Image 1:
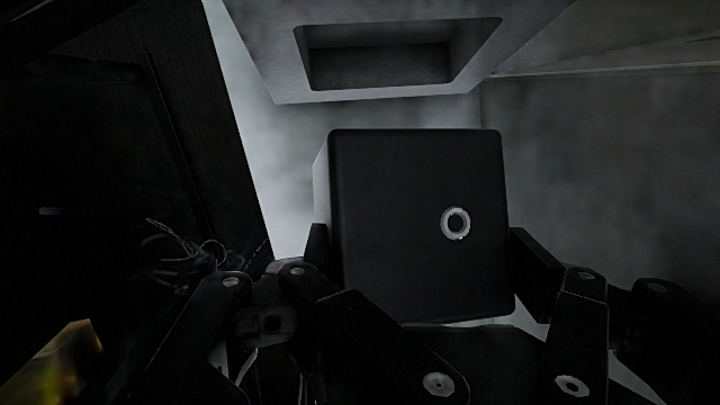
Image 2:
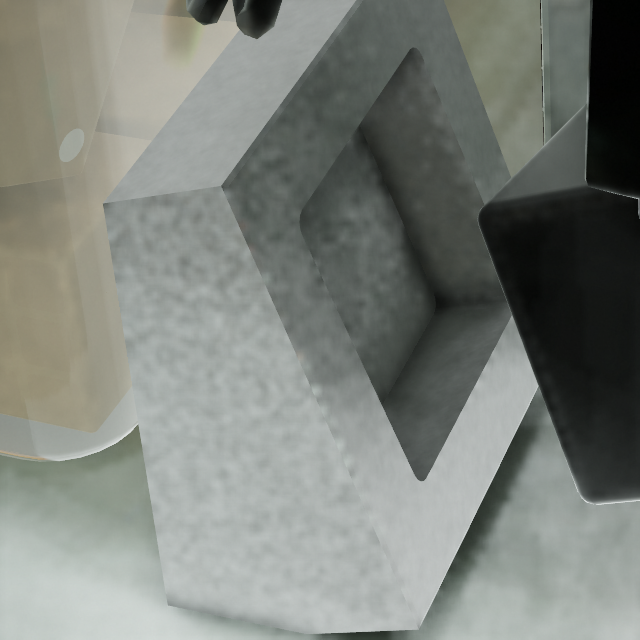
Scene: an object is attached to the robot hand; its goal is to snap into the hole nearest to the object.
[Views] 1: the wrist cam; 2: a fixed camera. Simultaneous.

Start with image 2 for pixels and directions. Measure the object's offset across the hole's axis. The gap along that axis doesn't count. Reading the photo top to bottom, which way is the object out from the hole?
Toward the bottom
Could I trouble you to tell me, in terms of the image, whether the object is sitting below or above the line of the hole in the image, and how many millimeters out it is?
Below, 11.5 mm
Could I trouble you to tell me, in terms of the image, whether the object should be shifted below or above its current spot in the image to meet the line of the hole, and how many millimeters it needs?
Above, 11.5 mm
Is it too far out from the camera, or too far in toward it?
Too far out from the camera, 9.1 mm.
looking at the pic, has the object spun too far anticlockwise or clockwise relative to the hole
clockwise
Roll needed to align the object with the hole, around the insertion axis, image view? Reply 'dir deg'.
ccw 10
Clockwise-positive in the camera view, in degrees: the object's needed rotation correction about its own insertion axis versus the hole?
-10°
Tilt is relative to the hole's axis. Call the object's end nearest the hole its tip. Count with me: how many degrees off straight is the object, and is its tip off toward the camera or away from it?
3 degrees, away from the camera.
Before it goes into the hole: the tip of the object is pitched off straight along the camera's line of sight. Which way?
Away from the lens
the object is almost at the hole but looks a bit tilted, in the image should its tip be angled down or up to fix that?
its tip should be angled up.
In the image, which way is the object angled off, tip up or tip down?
Tip down
